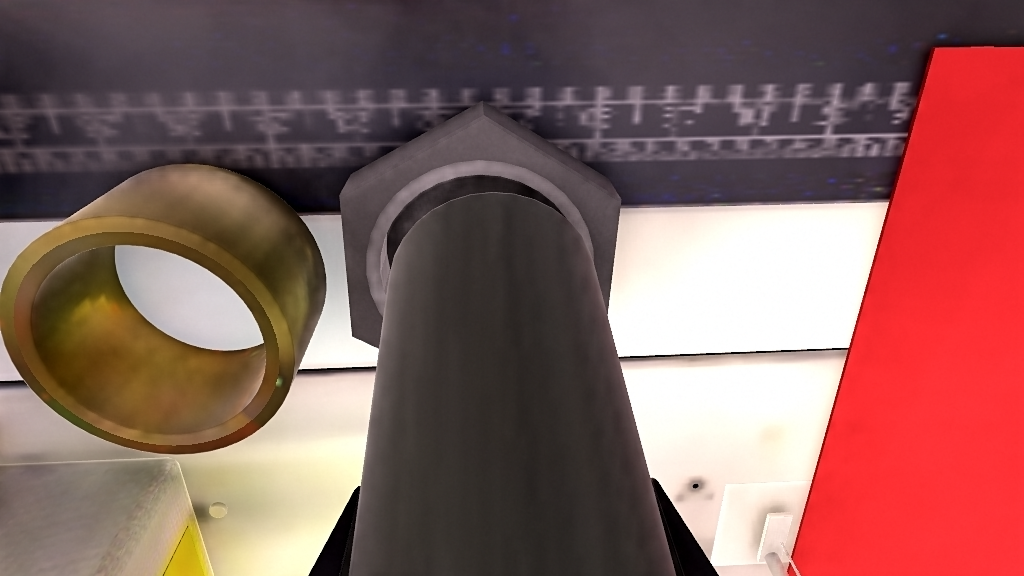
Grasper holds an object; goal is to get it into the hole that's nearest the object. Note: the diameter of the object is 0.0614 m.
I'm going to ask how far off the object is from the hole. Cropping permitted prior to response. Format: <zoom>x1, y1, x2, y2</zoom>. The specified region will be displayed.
<zoom>260, 16, 820, 576</zoom>
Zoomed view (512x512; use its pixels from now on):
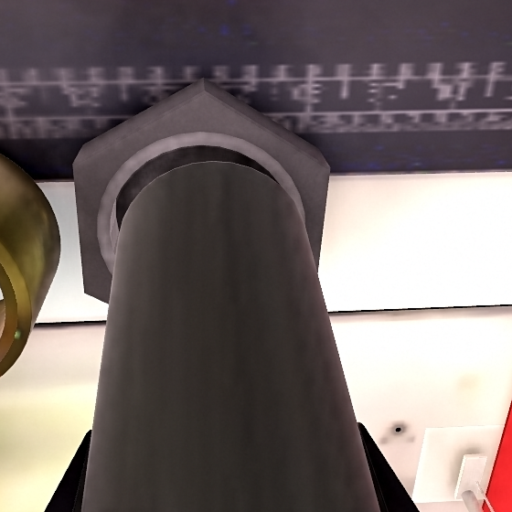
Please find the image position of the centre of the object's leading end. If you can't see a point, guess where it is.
[212, 244]
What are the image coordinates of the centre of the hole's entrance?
[202, 233]
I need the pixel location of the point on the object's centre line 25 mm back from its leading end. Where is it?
[215, 288]
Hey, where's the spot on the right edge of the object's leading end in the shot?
[304, 240]
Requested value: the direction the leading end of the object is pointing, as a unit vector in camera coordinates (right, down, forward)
[-0.06, -0.53, 0.85]
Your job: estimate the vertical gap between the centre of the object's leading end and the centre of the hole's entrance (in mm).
7.2
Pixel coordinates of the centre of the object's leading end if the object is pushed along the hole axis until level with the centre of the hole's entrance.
[212, 235]
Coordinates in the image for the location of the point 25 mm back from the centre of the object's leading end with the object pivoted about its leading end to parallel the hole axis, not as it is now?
[215, 282]
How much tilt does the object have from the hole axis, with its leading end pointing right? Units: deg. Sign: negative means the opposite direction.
0
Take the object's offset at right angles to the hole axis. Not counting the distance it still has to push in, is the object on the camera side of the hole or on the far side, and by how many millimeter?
On the far side, 0.7 mm.
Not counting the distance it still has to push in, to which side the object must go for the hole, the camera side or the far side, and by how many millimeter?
To the camera side, 0.7 mm.
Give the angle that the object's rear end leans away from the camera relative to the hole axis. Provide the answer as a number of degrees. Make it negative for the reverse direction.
5
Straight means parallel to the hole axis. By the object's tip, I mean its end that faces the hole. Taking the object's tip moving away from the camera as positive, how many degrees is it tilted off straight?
-5°
